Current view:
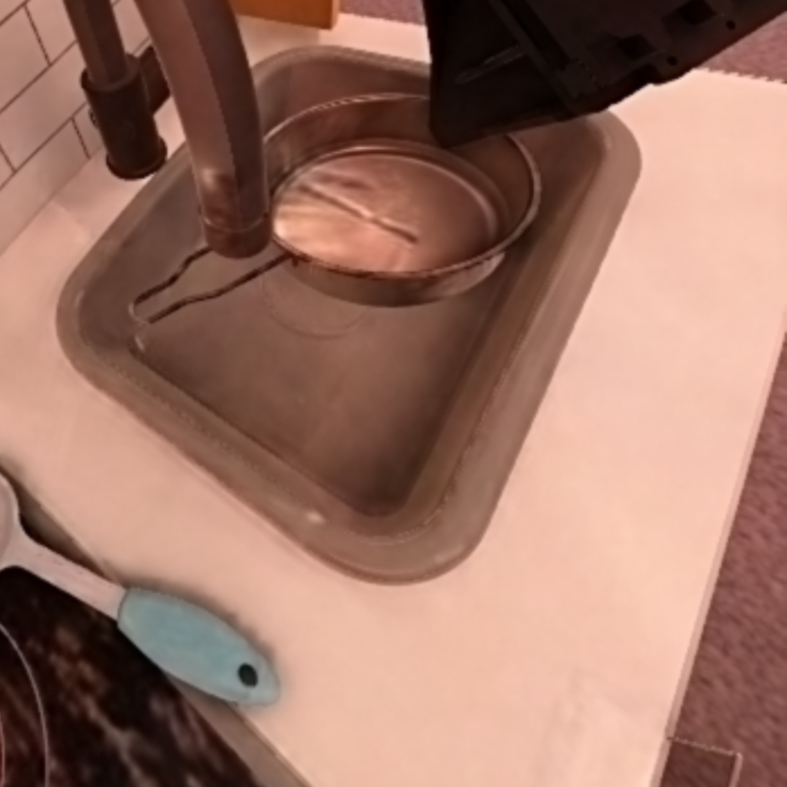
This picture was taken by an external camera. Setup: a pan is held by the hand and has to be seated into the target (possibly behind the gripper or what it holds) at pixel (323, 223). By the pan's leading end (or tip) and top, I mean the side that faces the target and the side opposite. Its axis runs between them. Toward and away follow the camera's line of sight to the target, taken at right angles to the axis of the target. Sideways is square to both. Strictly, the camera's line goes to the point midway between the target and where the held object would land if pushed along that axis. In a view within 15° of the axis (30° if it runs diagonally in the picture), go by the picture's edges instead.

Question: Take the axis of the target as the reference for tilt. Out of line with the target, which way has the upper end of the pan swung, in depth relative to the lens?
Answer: Away from the lens

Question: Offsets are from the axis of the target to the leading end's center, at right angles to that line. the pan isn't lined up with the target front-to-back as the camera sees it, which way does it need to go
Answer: back, away from the camera

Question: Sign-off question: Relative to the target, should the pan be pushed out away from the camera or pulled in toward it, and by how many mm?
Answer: Out away from the camera, 7.3 mm

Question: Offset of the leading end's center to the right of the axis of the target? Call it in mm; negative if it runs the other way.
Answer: 19.2

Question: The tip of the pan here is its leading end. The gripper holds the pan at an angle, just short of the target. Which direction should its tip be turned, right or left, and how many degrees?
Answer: Left, 3.4 degrees

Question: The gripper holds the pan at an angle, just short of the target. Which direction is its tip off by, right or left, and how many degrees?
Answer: Right, 3.4 degrees
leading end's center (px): (372, 221)
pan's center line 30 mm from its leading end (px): (376, 170)
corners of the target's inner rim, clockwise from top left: (280, 43), (633, 114), (409, 586), (48, 321)
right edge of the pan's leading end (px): (501, 230)
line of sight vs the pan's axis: 40.2 degrees
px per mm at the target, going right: 2.4
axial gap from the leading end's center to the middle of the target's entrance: 16.5 mm
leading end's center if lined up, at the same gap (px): (324, 202)
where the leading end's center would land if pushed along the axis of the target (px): (369, 242)
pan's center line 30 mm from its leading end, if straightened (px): (381, 175)
